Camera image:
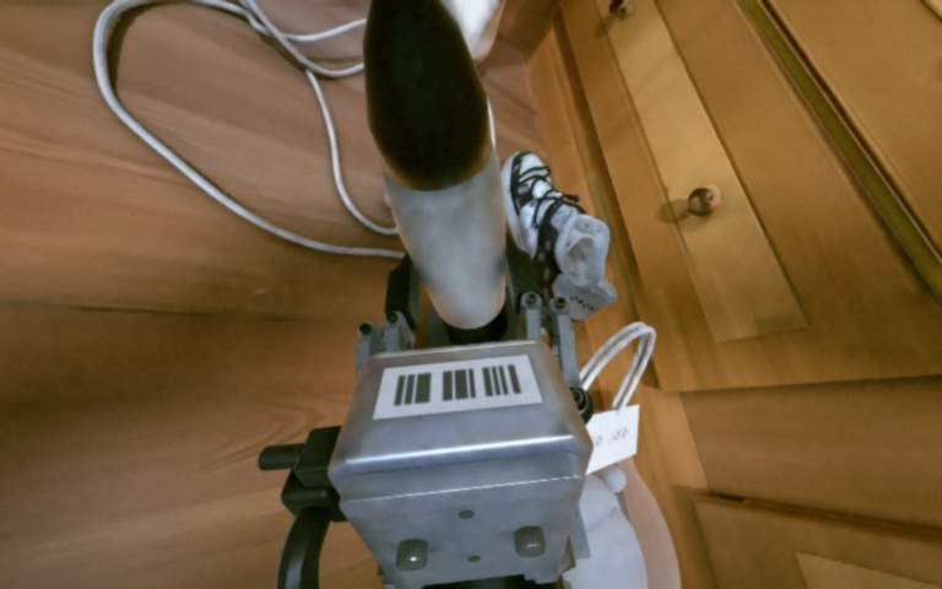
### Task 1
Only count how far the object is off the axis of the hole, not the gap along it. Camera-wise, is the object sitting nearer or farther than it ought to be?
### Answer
farther
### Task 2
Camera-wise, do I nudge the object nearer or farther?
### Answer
nearer
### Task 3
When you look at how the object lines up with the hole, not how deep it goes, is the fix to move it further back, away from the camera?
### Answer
No
